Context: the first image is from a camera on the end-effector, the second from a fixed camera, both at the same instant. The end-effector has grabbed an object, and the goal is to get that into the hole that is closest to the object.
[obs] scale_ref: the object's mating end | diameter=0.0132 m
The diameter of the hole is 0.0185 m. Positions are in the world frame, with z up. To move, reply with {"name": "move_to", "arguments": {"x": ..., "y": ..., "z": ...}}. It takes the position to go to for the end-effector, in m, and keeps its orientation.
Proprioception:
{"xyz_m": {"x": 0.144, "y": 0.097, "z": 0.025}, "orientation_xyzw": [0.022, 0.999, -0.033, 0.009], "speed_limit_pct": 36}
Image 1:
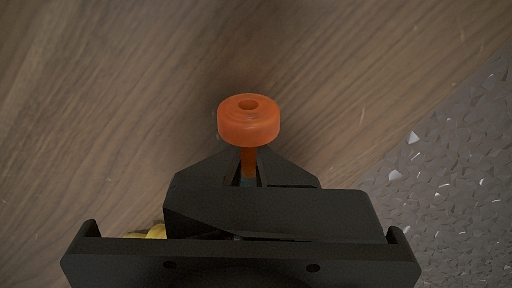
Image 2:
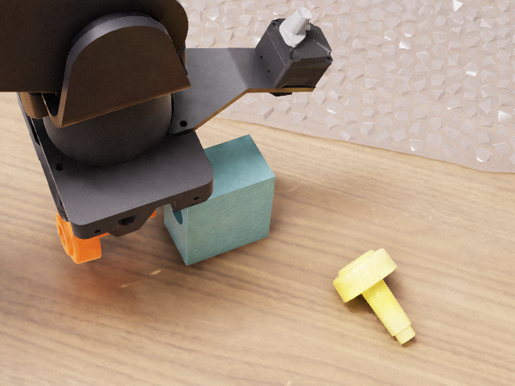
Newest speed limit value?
36%
